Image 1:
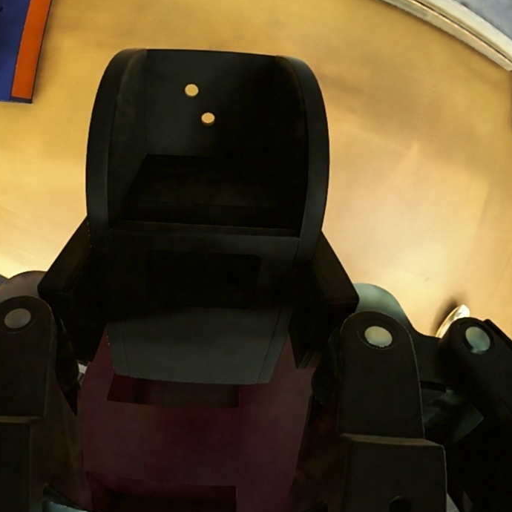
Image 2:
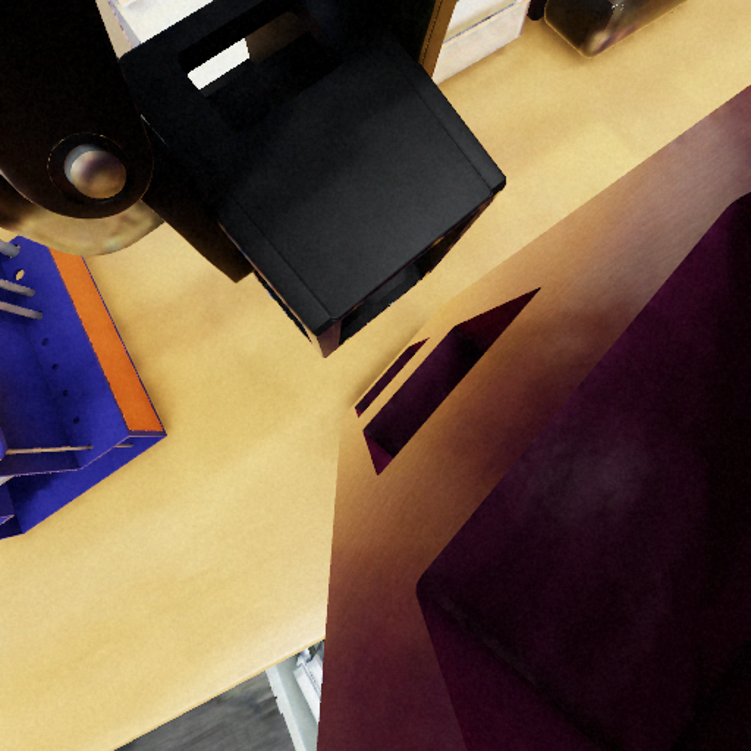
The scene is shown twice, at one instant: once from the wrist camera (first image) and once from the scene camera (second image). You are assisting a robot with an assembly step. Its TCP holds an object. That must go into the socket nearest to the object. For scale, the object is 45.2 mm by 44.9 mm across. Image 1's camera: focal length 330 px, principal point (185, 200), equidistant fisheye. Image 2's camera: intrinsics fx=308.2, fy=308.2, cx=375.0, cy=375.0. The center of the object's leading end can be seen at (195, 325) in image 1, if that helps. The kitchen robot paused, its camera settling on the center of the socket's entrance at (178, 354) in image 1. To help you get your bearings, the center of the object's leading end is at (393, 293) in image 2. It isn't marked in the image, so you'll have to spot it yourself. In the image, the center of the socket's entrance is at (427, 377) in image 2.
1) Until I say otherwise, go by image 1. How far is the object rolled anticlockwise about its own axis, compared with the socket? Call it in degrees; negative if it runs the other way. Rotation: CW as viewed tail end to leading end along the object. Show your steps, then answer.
Across its leading end, its midline runs from (128, 320) to (262, 327)
Matched to the socket, that would run from (129, 318) to (262, 330)
So it's rolled about 2° anticlockwise
Answer: 2
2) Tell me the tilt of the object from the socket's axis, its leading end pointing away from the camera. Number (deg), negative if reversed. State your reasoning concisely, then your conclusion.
Leading end at (195, 325)
50 mm back along its center line: (205, 188)
If it were straight, that would be at (176, 188)
The difference has a component of 2.9 px nearer to the camera
At about 1.73 px/mm, that's 2.9 / 1.73 = 1.7 mm
Its tail end leans asin(1.7 / 50) = 2° that way, so its leading end points further from the camera
Answer: 2
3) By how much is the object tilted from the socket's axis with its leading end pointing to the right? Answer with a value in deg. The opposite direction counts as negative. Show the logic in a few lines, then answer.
Leading end at (195, 325)
50 mm back along its center line: (205, 188)
If it were straight, that would be at (176, 188)
The difference has a component of 28.0 px to the right
At about 4.06 px/mm, that's 28.0 / 4.06 = 6.9 mm
Its tail end leans asin(6.9 / 50) = 8° that way, so its leading end points to the left
Answer: -8
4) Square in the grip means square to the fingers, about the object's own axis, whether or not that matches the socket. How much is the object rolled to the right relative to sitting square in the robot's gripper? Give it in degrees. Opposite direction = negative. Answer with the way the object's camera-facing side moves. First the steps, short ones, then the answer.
Across its leading end, its midline runs from (128, 320) to (262, 327)
Square in the fingers, that would run from (128, 319) to (262, 328)
So it's rolled about 1° to the right
Answer: 1
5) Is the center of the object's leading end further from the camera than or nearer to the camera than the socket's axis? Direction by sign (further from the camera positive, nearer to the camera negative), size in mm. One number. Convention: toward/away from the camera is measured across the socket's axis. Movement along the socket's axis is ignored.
-5.1
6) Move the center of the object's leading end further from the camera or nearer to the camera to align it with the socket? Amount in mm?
5.1 mm further
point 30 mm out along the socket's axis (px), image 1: (166, 299)
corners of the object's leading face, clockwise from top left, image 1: (139, 277), (255, 283), (270, 384), (114, 375)
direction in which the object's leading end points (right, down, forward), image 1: [-0.03, 0.89, 0.46]
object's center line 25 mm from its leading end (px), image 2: (326, 211)
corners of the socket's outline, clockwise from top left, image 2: (454, 325), (543, 285), (377, 477), (362, 430)
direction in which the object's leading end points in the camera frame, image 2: [0.64, 0.77, 0.06]
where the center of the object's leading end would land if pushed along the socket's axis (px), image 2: (454, 351)
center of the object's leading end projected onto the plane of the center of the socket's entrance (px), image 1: (200, 360)
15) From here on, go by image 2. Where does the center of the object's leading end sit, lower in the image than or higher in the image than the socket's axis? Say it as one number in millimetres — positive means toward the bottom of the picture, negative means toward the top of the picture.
-9.3
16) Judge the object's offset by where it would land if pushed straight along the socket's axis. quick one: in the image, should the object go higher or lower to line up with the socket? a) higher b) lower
b
